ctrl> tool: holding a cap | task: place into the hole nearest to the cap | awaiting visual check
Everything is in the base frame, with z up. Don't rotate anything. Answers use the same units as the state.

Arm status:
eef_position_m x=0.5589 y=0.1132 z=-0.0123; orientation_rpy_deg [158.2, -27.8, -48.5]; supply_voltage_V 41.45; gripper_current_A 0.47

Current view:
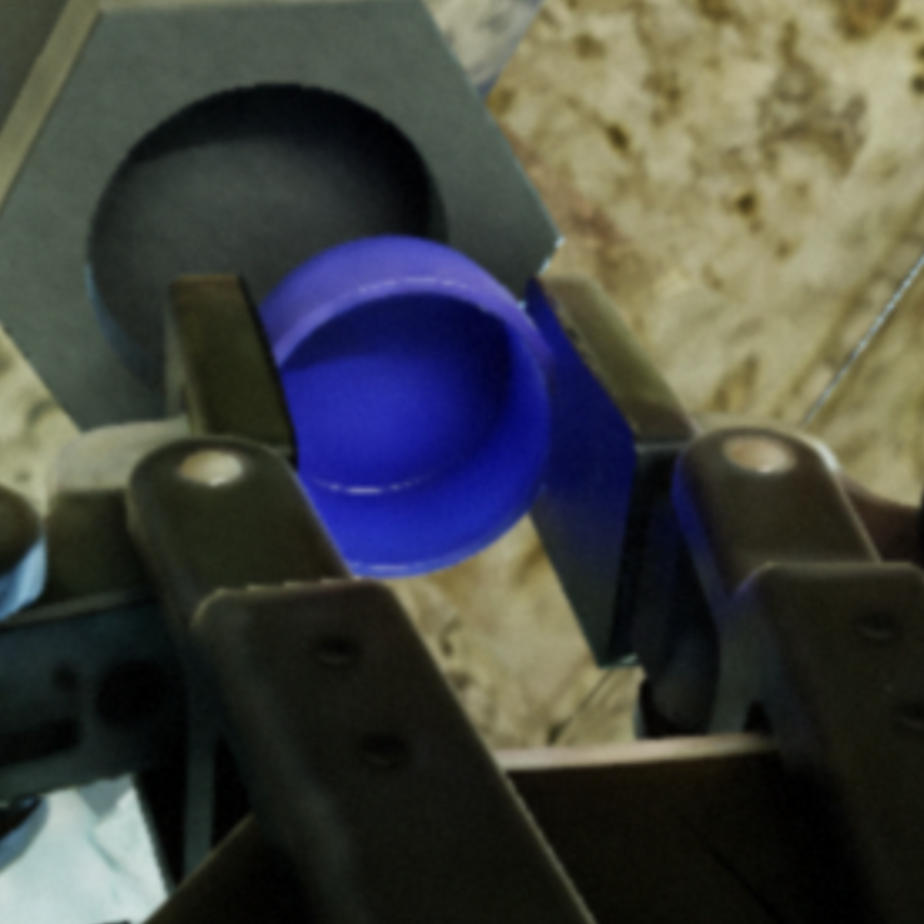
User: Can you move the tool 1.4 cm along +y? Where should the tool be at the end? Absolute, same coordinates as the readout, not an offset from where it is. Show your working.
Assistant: Now at x=0.5589 y=0.1132 z=-0.0123
Move by x=0.0000 y=0.0140 z=0.0000
x: 0.5589 + 0.0000 = 0.5589
y: 0.1132 + 0.0140 = 0.1272
z: -0.0123 + 0.0000 = -0.0123
Answer: x=0.5589 y=0.1272 z=-0.0123
